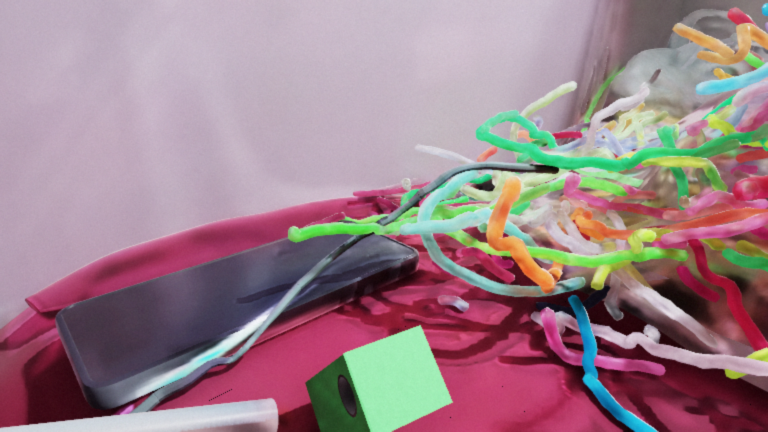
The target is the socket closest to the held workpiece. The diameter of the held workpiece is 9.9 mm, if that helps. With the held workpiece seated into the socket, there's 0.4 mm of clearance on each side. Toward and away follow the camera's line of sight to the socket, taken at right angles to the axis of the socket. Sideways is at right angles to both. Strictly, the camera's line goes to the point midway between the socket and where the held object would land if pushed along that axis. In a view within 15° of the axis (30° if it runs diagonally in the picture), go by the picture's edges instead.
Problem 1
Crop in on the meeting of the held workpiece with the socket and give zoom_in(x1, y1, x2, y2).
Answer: zoom_in(80, 142, 370, 432)
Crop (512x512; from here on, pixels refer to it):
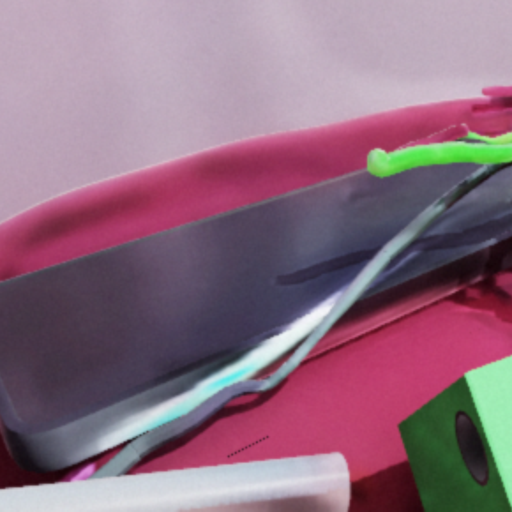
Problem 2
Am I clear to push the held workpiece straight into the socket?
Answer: No. Tilt the held workpiece's tail end 13° toward the bottom of the picture and 11° away from the viewer, pivoting on its leading end. Shift the held workpiece 2 mm toward the bottom of the picture and 2 mm toward the viewer. Then push it straight in.
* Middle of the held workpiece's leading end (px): (338, 487)
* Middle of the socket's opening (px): (471, 447)
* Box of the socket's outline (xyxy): [457, 415, 486, 481]
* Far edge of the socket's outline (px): (461, 451)
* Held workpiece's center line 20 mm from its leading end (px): (201, 505)
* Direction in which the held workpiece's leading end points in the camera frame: [0.84, 0.10, 0.53]
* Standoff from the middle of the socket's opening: 21 mm
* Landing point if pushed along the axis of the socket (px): (462, 436)
